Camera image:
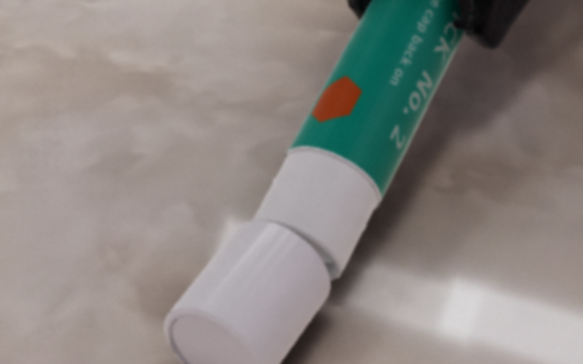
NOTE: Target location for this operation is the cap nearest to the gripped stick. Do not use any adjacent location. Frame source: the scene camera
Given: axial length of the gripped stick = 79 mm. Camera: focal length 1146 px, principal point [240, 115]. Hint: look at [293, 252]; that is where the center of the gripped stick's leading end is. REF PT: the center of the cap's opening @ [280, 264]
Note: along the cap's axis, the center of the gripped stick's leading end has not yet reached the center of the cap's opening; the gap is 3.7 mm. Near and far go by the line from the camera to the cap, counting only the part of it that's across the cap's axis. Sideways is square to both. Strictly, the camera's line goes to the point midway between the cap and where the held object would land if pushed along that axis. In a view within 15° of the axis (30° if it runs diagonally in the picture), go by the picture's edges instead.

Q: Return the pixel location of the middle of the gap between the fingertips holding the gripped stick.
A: [419, 20]

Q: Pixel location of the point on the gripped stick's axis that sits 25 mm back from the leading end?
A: [352, 141]

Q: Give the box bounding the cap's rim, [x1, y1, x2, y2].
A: [233, 222, 327, 305]

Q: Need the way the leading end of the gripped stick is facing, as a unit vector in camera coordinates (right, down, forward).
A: [-0.45, 0.76, -0.47]

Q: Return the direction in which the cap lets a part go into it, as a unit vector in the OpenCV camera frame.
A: [-0.51, 0.57, -0.64]

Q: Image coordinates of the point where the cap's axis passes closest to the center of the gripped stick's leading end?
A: [290, 250]

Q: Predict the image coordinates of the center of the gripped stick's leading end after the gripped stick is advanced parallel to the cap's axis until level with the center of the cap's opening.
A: [283, 266]

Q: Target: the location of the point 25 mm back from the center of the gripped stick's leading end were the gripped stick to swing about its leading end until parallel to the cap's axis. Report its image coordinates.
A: [358, 166]

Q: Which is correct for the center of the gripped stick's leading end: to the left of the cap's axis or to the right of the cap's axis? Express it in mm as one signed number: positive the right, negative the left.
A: 0.6

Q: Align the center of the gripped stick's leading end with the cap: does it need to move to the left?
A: Yes

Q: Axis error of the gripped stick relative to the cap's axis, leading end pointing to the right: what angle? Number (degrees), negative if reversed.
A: 8.5

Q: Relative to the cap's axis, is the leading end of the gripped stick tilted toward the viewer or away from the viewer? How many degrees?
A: Away, 13.1 degrees

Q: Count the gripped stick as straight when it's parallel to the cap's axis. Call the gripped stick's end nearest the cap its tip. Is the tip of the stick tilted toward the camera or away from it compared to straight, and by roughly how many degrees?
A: Away from the camera, 13.1°
